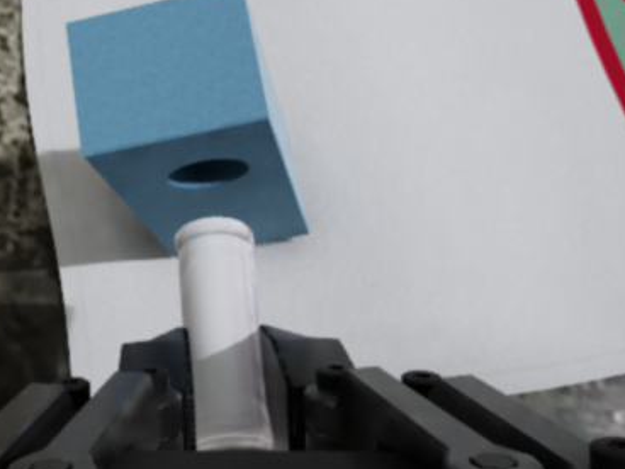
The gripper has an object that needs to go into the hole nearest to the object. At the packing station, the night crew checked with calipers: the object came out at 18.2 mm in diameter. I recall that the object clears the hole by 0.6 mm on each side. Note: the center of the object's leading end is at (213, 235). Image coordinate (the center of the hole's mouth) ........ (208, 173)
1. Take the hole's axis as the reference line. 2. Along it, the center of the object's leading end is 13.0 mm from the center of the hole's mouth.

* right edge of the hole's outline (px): (249, 167)
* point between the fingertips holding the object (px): (221, 337)
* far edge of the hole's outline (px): (210, 186)
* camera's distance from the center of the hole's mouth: 24.3 cm
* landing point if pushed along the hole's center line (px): (204, 182)
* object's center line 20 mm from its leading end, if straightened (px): (227, 320)
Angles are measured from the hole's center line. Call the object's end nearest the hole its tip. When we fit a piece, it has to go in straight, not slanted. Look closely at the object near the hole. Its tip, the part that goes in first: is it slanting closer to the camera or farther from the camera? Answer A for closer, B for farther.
B
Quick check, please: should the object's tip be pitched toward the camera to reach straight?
Yes
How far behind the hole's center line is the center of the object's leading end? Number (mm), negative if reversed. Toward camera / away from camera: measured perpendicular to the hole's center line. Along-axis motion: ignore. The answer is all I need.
6.2
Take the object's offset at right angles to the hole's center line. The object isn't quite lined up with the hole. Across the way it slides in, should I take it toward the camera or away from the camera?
toward
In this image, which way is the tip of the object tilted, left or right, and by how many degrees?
Right, 4 degrees
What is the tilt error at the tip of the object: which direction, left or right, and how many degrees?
Right, 4°
